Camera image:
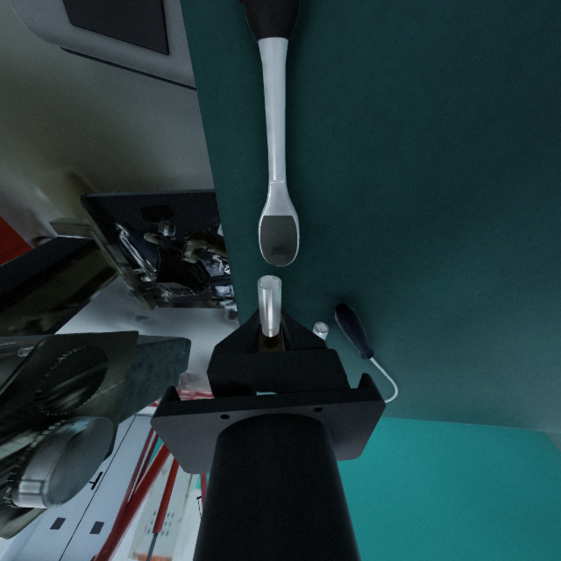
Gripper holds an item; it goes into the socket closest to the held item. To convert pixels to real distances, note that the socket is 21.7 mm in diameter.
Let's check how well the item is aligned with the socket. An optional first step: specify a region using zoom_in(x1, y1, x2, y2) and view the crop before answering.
zoom_in(210, 260, 310, 360)
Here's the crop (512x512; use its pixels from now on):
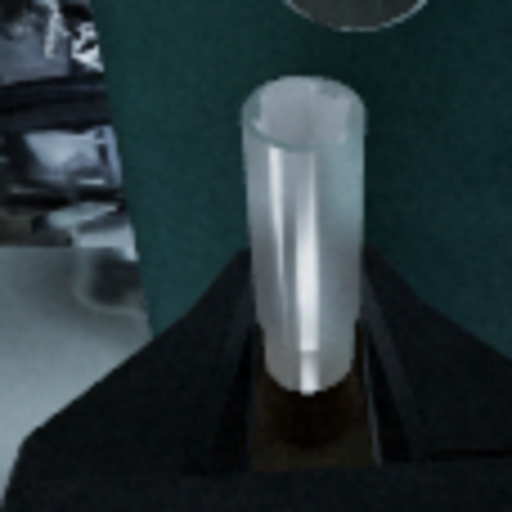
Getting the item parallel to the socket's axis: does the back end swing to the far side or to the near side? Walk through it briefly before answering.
Leading end at [309, 357]
50 mm back along its center line: [304, 175]
If it were straight, that would be at [306, 194]
The difference has a component of 19.1 px to the far side
At about 4.26 px/mm, that's 19.1 / 4.26 = 4.5 mm
Its back end leans asin(4.5 / 50) = 5° that way, so its leading end points to the near side
So: Near side
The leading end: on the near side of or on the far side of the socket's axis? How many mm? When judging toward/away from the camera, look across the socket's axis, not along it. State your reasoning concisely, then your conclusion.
Leading end at [309, 357], socket at [308, 397]
Gap along the axis ≈ 1.0 mm
Pushed straight in, it lands at [309, 360]
Its miss has a component of 36.3 px to the far side
Scale that way ≈ 4.36 px/mm
Offset = 36.3 / 4.36 = 8.3 mm
So: Far side, 8.3 mm
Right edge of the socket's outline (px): [362, 395]
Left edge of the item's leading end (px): [265, 359]
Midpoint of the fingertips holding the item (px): [307, 272]
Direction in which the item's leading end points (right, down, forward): [-0.02, 0.80, 0.60]
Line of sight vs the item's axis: 38 degrees
